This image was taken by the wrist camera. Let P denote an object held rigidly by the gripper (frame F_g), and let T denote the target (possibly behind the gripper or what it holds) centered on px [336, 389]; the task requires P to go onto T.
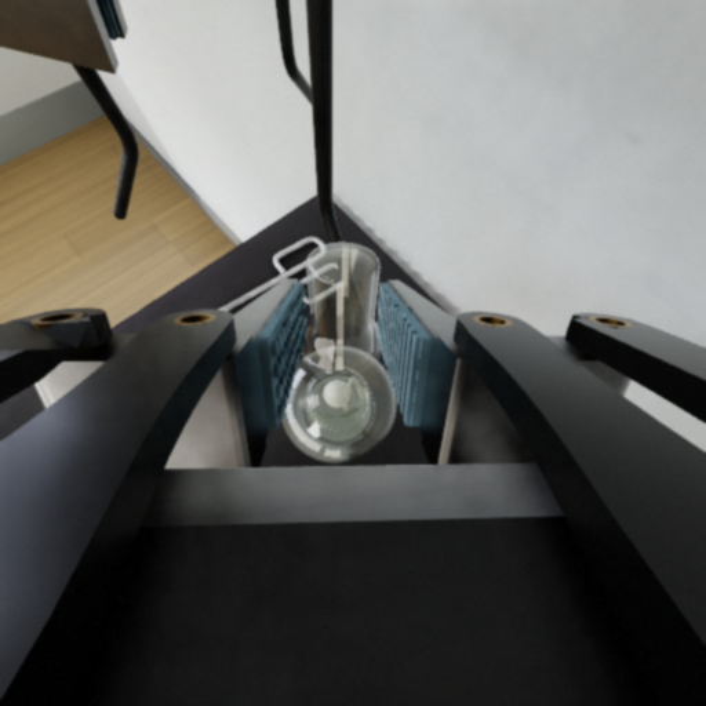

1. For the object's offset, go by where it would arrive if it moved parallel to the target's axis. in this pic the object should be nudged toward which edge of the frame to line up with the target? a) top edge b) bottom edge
b
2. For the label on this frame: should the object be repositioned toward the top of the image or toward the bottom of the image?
Bottom
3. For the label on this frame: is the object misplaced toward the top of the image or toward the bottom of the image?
Top
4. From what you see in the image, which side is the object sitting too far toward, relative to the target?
The right
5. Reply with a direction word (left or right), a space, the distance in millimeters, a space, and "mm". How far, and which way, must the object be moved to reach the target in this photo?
left 3 mm
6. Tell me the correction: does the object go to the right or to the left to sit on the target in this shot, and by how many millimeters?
To the left, 3 millimeters
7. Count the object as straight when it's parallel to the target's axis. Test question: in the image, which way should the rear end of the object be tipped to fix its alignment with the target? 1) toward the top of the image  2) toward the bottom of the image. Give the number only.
2
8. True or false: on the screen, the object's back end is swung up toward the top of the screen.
True
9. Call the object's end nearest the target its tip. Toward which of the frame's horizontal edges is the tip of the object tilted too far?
Toward the bottom edge
